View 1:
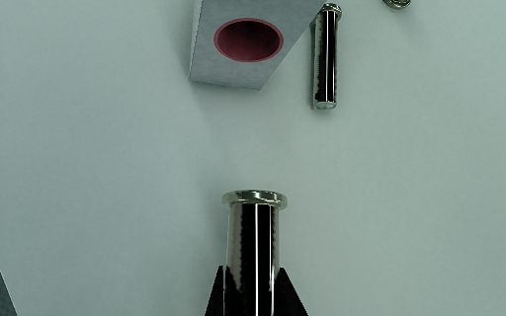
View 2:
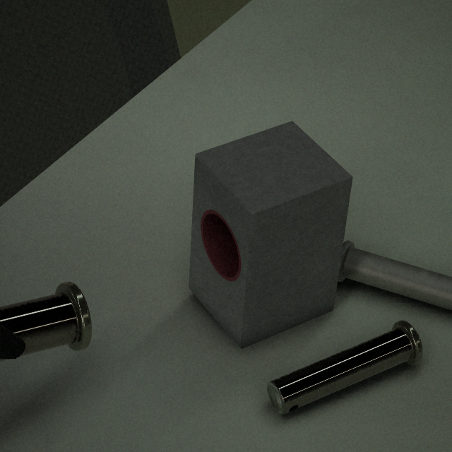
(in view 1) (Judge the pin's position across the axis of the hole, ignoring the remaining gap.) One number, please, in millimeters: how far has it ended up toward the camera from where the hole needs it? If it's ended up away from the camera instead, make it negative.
-4.5 mm

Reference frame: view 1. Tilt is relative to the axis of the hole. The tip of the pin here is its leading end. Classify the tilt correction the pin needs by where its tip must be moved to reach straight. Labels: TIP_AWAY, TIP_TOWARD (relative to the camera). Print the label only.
TIP_TOWARD

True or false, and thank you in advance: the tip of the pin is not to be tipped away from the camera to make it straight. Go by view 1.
True

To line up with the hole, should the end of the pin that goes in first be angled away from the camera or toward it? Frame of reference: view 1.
toward

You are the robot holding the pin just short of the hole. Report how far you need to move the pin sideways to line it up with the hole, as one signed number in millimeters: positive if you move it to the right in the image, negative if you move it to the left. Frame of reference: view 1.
-3.2 mm

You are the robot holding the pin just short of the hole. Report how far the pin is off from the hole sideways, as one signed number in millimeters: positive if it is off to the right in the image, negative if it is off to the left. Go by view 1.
+3.2 mm

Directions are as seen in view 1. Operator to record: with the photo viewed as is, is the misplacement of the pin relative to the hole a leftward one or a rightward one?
Rightward
